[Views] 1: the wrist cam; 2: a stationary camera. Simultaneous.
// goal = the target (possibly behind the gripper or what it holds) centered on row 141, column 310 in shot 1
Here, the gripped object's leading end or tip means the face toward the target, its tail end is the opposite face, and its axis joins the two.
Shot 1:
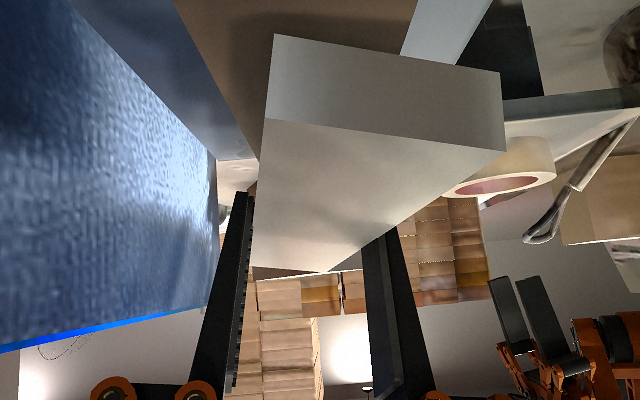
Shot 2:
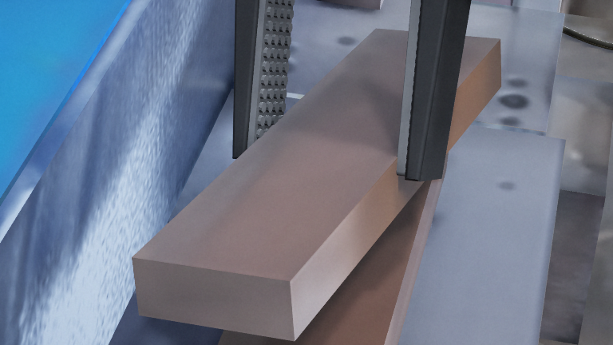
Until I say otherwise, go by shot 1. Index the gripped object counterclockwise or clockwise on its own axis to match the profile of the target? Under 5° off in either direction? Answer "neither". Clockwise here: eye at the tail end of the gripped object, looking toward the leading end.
counterclockwise

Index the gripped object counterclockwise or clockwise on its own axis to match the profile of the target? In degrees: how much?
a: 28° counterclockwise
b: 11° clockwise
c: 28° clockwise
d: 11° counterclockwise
d

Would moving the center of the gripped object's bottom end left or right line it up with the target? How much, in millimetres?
0.4 mm right

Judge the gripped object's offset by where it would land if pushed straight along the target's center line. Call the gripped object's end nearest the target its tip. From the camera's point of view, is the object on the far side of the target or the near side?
The far side

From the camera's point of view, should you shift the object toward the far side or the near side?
The near side

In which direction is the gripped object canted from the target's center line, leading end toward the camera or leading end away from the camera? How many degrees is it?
7° away

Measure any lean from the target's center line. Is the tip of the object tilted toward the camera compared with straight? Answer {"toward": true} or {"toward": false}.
{"toward": false}
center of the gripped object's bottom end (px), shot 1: (314, 194)
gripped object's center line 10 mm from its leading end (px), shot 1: (313, 218)
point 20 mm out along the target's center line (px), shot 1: (315, 193)
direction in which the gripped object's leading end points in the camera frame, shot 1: [0.06, -0.95, 0.31]
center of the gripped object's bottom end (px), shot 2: (343, 186)
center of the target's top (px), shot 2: (348, 212)
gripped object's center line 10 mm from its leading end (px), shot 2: (341, 156)
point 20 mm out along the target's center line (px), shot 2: (352, 159)
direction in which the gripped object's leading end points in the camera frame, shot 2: [0.07, 0.90, 0.42]
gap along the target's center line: 17.6 mm
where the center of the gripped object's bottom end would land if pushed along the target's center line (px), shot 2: (339, 233)
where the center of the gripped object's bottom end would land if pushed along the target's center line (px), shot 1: (310, 151)

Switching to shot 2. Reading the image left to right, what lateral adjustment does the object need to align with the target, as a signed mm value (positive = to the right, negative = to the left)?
+2.2 mm

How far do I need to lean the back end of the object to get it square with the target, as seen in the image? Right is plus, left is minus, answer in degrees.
7°

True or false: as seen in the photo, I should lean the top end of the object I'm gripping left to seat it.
False
